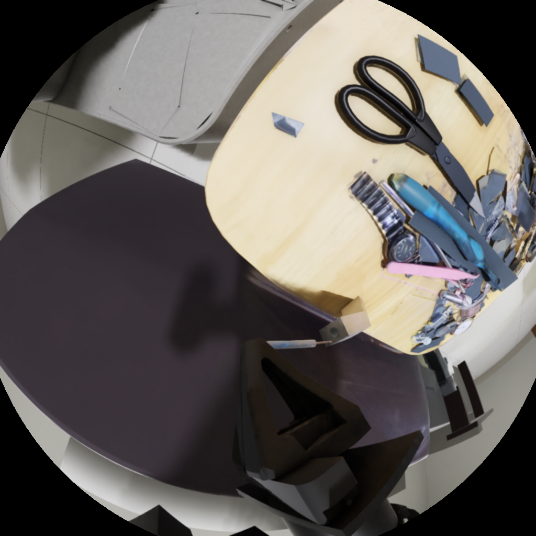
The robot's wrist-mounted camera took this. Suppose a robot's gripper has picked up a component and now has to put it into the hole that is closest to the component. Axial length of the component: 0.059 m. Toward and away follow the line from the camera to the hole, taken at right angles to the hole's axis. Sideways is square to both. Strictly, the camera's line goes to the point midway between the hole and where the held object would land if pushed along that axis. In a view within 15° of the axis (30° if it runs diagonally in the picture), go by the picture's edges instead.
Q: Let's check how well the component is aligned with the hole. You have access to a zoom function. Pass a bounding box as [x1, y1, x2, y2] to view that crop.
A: [270, 290, 370, 390]
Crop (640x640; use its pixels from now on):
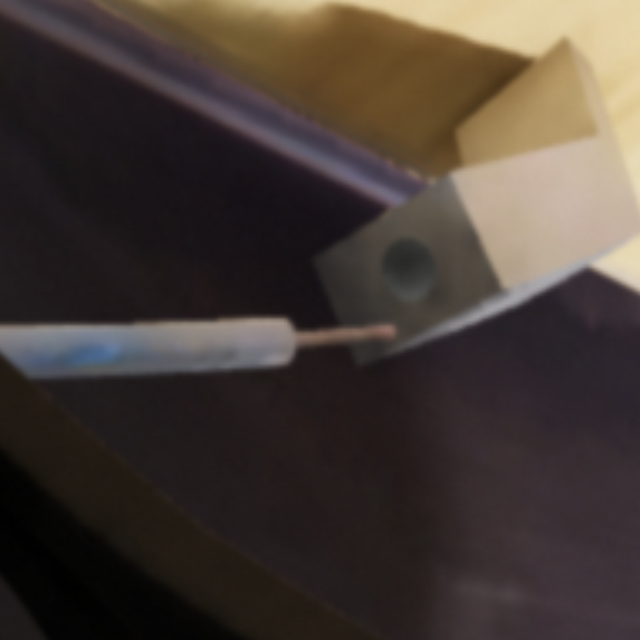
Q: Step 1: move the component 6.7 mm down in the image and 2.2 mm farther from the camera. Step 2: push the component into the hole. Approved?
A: No. That move goes the wrong way. Swing the component's rear end 12 degrees down in the image and 18 degrees closer to the camera, pivoting on its leading end. Move the component 6.7 mm up in the image and 2.2 mm farther from the camera. Then slide it straight in.
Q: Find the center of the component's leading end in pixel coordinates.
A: (391, 332)
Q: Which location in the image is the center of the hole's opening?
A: (408, 269)
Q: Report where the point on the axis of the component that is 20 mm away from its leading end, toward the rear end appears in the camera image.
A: (239, 343)
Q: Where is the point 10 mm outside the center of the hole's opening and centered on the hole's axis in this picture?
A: (359, 284)
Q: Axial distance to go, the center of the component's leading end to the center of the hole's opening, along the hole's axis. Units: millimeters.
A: 9.7 mm
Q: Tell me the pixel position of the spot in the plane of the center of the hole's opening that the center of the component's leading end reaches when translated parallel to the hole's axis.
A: (437, 315)
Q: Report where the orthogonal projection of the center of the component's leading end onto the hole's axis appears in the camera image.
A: (361, 283)
